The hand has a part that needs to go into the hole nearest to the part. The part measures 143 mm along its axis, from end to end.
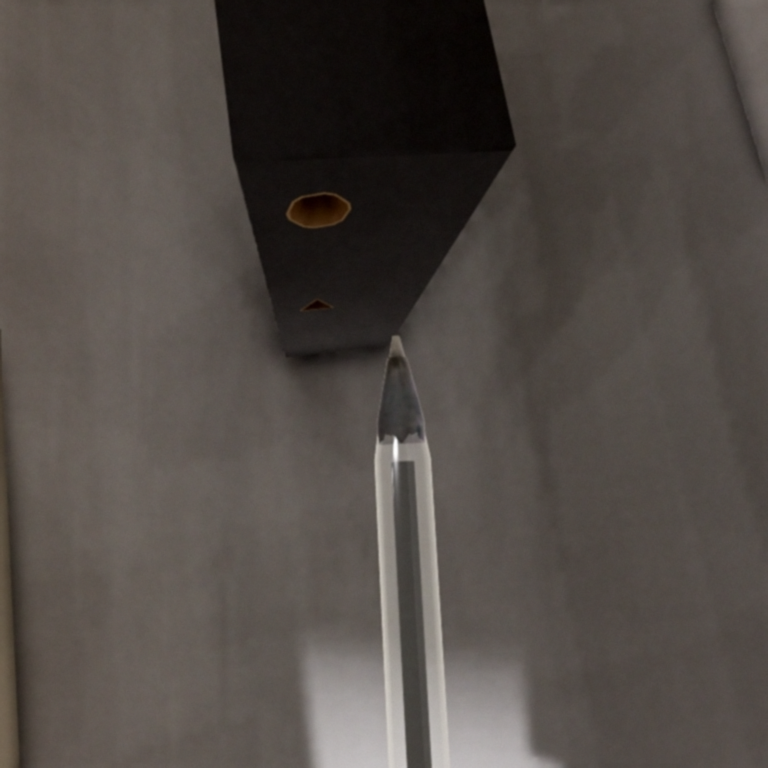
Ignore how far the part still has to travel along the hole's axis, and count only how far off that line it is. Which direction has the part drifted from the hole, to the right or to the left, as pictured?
It has drifted to the right.
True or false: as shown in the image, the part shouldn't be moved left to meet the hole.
False
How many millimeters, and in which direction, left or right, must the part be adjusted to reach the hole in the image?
8.4 mm, left
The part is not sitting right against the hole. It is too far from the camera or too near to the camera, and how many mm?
Too near to the camera, by 3.4 mm.
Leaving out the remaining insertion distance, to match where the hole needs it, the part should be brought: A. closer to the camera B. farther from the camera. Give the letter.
B
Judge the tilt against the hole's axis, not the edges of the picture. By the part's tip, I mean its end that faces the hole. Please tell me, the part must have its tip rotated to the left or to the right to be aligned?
To the left.
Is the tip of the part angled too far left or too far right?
Too far right
